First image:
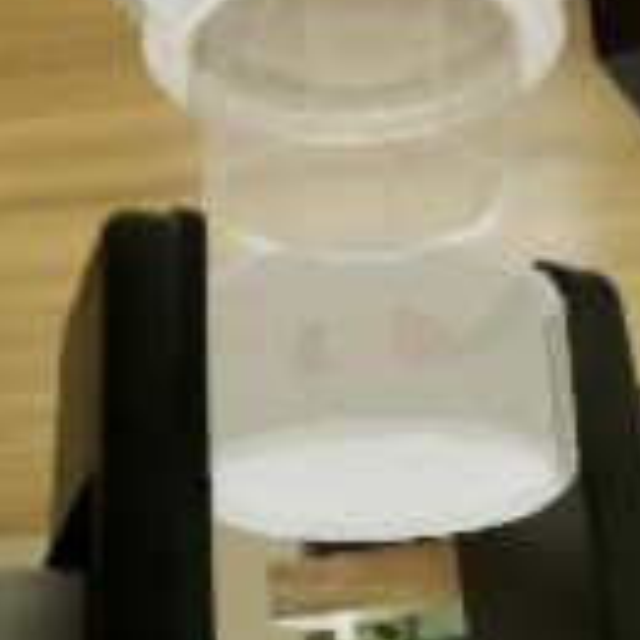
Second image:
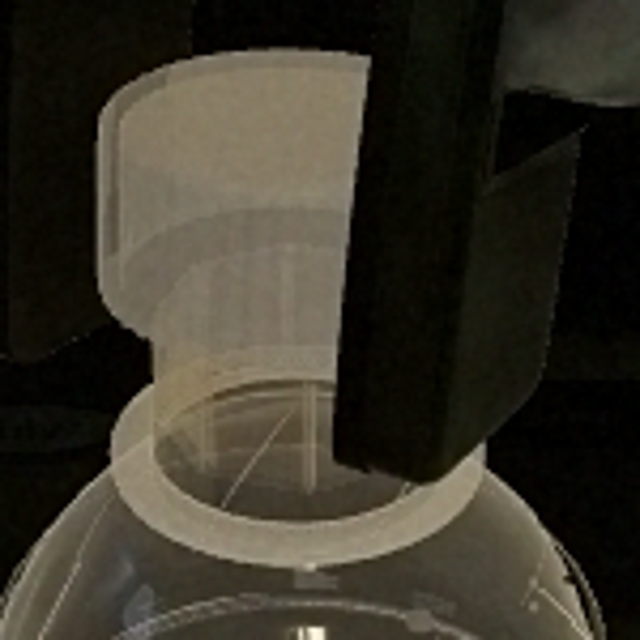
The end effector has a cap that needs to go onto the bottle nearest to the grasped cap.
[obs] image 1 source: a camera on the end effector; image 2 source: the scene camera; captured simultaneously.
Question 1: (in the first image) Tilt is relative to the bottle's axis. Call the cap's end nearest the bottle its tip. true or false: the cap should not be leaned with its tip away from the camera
true

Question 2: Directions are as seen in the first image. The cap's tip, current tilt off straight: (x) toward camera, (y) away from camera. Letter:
y

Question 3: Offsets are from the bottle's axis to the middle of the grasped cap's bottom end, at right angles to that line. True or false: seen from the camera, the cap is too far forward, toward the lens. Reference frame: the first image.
False

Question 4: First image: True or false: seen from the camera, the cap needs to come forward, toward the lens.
True
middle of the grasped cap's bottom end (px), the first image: [365, 317]
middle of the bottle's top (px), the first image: [357, 200]
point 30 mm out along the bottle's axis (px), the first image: [374, 623]
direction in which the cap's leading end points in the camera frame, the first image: [-0.01, -0.89, 0.45]
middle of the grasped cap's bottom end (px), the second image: [289, 276]
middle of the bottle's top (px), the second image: [298, 309]
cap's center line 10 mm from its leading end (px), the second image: [294, 153]
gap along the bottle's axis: 6.6 mm
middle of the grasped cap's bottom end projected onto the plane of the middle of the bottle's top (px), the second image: [288, 351]
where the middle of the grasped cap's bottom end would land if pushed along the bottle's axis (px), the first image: [362, 236]

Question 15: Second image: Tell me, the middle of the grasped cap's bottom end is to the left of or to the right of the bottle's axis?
left
